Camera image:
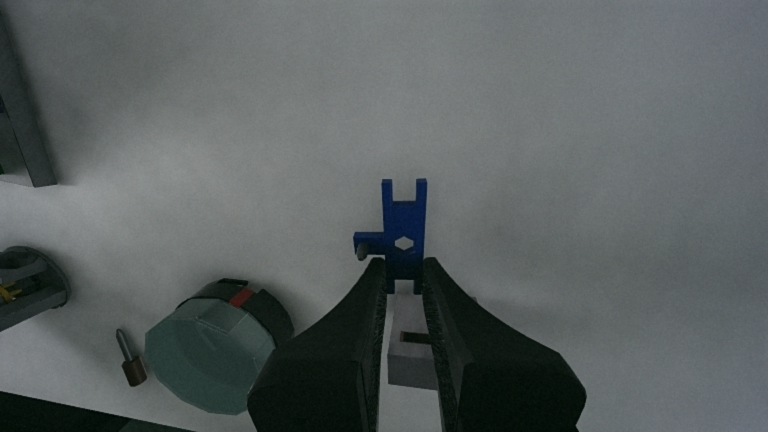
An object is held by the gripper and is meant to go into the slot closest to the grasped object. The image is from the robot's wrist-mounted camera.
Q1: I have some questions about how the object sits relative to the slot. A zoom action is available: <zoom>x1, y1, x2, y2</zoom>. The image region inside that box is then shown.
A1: <zoom>320, 140, 560, 380</zoom>
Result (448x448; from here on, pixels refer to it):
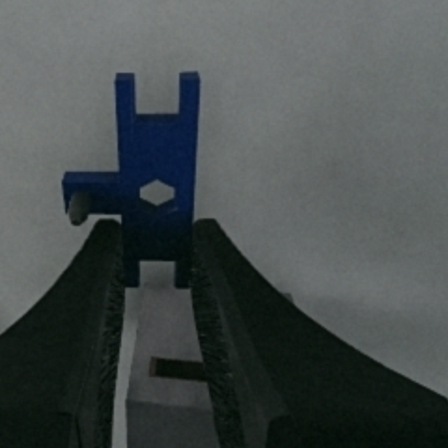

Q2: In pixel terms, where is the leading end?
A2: [156, 282]

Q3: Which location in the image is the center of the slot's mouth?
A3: [188, 370]

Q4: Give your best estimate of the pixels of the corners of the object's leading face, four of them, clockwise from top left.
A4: [125, 274], [188, 276], [189, 289], [124, 288]

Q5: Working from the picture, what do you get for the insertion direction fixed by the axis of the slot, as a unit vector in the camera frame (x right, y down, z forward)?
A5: [0.02, 0.95, 0.32]

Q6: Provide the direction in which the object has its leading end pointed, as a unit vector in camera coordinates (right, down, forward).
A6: [0.04, 0.87, 0.50]

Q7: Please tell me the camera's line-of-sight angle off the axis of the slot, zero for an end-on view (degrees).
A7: 44°

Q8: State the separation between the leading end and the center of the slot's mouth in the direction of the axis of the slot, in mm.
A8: 26.3 mm

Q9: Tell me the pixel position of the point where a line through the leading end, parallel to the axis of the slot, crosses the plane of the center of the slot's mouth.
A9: [156, 356]

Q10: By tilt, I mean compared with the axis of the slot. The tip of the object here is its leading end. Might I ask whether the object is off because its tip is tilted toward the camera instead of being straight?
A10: No

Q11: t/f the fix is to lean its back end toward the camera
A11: false

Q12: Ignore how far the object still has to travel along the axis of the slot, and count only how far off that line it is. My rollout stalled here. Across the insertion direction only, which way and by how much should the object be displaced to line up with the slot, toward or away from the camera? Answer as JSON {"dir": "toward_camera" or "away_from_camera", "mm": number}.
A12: {"dir": "toward_camera", "mm": 4.3}

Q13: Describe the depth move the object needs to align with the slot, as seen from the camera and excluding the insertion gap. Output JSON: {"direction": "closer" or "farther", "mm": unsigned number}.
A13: {"direction": "closer", "mm": 4.3}

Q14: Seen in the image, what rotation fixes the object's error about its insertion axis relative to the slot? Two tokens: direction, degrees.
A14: clockwise 5

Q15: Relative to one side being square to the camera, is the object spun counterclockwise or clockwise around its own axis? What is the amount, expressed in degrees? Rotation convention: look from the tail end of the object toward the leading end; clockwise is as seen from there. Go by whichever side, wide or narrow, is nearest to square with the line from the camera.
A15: counterclockwise, 1°

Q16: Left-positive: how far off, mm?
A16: 9.5 mm

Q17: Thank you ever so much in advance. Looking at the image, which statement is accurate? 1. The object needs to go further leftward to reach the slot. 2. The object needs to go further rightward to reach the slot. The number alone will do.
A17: 2

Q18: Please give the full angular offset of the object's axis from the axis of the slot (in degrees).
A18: 11°
